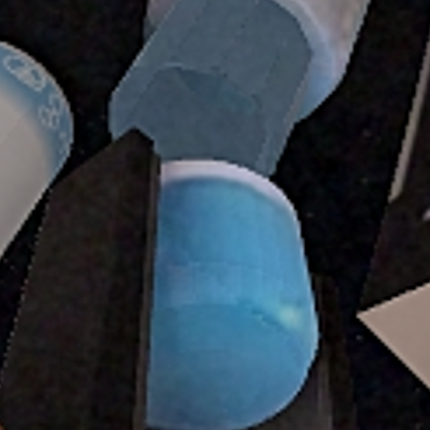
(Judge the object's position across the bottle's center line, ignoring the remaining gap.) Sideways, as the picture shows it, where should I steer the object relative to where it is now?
Further left

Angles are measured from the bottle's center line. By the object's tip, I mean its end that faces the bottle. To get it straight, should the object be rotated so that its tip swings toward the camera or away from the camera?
Toward the camera

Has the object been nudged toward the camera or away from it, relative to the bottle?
Away from it

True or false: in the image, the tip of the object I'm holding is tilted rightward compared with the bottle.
False

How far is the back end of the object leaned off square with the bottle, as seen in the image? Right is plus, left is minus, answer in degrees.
19.8°
